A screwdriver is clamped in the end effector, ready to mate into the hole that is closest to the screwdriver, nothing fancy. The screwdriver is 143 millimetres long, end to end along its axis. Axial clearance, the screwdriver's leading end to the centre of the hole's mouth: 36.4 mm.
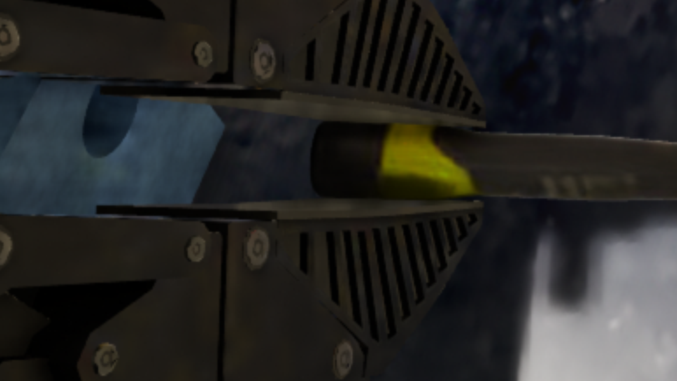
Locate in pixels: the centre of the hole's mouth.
[111, 110]
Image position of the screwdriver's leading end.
[321, 158]
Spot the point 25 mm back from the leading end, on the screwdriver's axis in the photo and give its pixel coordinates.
[462, 164]
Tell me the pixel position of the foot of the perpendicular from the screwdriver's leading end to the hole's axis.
[320, 160]
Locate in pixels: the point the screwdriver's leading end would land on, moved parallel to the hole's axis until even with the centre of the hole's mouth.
[111, 107]
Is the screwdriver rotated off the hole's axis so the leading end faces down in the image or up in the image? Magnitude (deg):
12° down
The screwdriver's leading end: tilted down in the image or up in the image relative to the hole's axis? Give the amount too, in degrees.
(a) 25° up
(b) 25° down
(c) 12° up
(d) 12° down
d
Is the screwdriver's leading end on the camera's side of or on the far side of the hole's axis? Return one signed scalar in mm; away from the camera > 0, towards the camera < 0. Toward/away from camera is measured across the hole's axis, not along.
0
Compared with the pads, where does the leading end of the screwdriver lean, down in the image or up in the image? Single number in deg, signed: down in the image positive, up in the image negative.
0
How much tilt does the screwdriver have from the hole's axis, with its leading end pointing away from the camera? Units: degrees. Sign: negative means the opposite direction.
1
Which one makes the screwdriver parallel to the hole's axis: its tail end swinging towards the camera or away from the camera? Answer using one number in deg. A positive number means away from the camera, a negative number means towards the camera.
1
